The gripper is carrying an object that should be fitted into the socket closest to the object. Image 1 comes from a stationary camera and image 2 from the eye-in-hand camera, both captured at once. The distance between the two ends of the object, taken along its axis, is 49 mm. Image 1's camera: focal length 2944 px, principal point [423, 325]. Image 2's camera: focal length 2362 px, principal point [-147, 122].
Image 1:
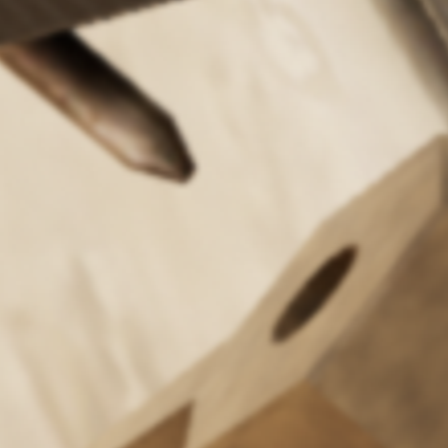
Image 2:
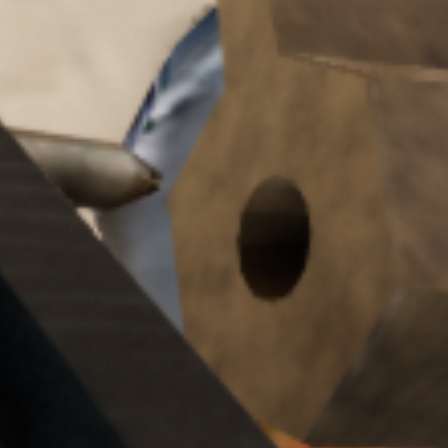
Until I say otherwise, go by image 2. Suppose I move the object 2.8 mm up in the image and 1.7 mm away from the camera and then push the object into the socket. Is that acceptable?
No. That move goes the wrong way. Tilt the object's rear end 2° down in the image, pivoting on its leading end. Shift the object 2.8 mm down in the image and 1.7 mm away from the camera. Then push it straight in.

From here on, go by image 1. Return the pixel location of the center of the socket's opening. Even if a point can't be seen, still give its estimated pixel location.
[313, 294]

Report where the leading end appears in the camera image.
[191, 176]

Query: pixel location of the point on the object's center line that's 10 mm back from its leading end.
[55, 63]

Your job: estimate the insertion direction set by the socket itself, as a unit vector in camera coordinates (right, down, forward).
[0.73, 0.64, 0.25]

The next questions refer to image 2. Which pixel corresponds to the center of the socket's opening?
[273, 239]

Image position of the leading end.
[157, 181]

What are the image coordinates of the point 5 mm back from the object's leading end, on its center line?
[80, 172]

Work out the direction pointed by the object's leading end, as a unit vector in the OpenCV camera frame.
[0.91, 0.12, 0.40]

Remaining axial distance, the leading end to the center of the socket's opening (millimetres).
9.2 mm

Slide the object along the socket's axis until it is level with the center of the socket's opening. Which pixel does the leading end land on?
[293, 193]

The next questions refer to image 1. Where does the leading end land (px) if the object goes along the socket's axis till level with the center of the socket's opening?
[310, 279]

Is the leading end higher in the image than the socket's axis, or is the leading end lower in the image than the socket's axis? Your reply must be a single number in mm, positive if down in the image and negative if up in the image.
-0.5
